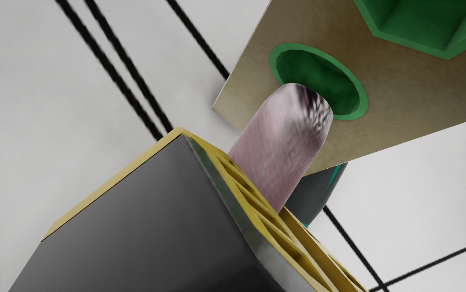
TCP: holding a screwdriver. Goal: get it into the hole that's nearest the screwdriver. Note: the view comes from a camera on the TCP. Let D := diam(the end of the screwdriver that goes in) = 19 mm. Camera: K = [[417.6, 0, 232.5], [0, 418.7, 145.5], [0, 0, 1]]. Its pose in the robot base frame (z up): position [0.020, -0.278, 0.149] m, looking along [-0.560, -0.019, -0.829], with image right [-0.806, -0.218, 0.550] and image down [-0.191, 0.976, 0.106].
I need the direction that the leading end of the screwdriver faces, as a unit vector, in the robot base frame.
[-0.44, -0.90, 0.02]
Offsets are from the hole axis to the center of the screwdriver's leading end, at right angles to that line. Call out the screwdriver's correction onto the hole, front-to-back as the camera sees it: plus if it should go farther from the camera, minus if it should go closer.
-6.4 mm
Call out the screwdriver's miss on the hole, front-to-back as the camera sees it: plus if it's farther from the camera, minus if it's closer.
+6.4 mm
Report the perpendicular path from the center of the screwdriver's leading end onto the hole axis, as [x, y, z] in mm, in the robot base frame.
[3.8, -2.0, 4.8]
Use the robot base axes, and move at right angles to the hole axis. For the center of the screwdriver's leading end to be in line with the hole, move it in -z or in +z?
+z
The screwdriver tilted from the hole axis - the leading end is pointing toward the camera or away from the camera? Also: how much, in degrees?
Toward, 2°
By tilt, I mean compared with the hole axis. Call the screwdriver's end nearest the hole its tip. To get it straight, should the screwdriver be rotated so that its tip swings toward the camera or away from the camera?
Away from the camera
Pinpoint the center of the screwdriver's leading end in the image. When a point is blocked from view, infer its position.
[309, 98]
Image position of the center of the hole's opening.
[316, 84]
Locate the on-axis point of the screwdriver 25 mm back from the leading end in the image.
[259, 173]
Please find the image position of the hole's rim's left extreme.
[276, 58]
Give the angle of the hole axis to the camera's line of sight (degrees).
61°
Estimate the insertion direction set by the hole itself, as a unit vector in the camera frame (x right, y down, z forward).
[0.56, -0.78, 0.27]
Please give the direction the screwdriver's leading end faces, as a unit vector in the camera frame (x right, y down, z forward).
[0.56, -0.79, 0.25]
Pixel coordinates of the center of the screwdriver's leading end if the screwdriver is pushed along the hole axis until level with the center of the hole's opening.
[311, 95]
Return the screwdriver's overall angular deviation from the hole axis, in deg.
2°
